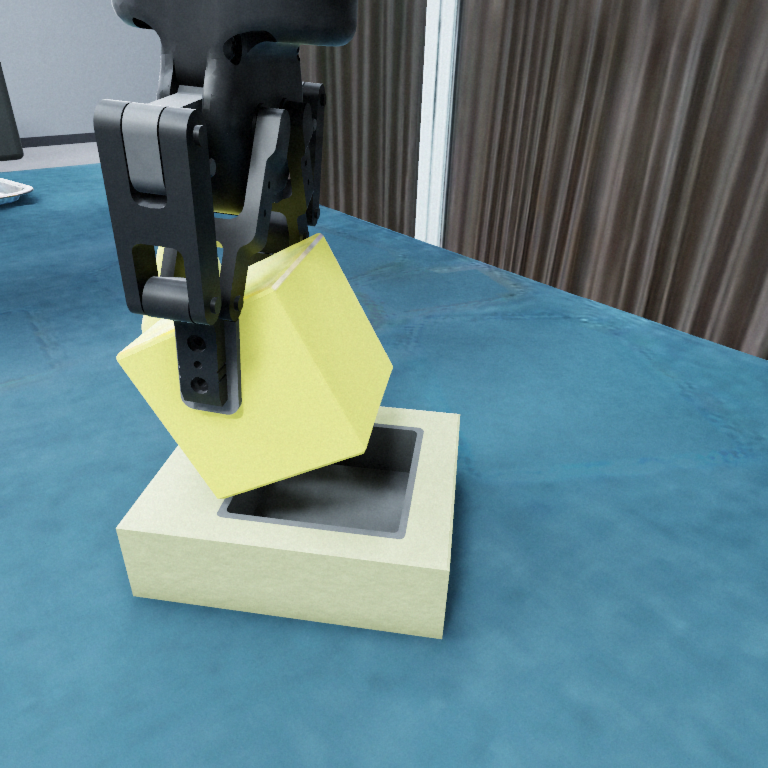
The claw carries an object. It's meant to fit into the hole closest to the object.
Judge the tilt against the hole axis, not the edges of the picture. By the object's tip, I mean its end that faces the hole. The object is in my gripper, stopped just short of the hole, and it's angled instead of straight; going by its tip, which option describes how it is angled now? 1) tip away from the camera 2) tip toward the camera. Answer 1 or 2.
2
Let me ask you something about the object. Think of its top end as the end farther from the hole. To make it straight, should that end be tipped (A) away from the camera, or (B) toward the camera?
B
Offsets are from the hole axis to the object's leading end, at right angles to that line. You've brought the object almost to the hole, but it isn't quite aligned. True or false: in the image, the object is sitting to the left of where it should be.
True
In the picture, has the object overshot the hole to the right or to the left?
It has overshot to the left.
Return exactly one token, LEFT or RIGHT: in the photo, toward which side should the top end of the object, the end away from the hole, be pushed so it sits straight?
RIGHT
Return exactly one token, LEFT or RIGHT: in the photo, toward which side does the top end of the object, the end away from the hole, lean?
LEFT
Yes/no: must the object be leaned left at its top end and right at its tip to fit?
no
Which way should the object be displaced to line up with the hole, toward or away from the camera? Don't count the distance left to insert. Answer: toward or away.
toward
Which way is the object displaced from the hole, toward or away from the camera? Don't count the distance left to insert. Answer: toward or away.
away
